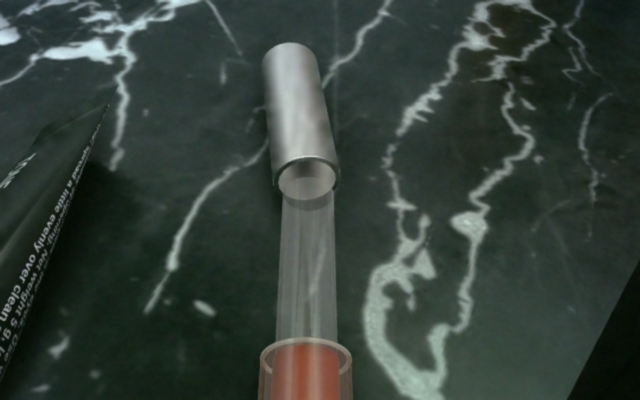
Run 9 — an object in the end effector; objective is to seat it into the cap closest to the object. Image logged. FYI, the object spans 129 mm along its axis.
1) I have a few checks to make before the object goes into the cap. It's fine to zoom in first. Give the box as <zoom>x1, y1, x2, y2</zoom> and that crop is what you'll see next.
<zoom>190, 120, 450, 380</zoom>
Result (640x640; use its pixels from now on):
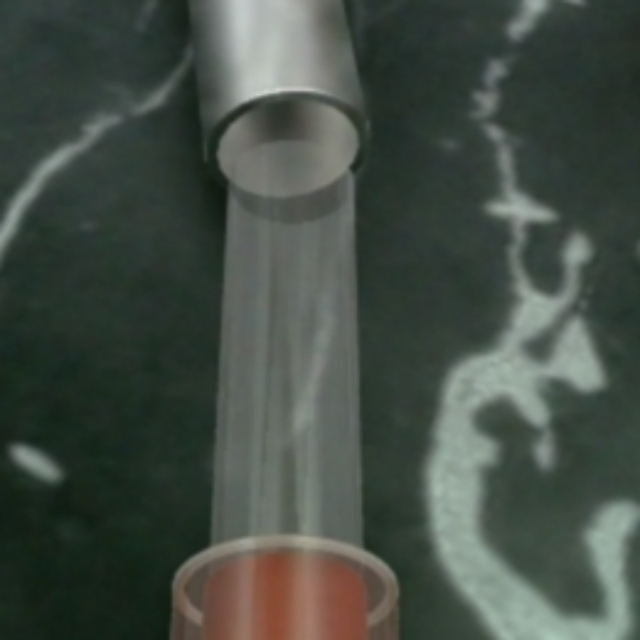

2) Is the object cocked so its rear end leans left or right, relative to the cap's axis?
left

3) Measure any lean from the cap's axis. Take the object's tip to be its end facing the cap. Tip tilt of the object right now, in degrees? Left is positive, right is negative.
-7°

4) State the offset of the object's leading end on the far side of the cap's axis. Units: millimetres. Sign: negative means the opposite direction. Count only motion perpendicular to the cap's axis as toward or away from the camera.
2.1

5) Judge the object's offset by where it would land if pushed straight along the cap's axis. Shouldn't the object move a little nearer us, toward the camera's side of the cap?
Yes

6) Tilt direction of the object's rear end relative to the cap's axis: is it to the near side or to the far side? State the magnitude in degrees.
near side, 1 deg

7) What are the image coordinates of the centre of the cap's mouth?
(288, 149)

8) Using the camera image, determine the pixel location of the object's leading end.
(291, 182)

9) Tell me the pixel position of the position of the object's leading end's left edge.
(229, 186)

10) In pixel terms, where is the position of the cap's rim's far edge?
(295, 195)

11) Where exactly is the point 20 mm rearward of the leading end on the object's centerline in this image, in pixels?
(288, 381)

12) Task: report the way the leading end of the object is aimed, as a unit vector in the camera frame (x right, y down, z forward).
[0.00, -0.75, 0.66]

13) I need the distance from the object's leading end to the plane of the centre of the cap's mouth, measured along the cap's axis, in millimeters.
1.8 mm

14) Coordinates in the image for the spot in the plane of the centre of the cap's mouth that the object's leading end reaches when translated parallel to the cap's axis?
(288, 166)

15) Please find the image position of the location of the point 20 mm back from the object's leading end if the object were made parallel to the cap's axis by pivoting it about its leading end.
(321, 380)
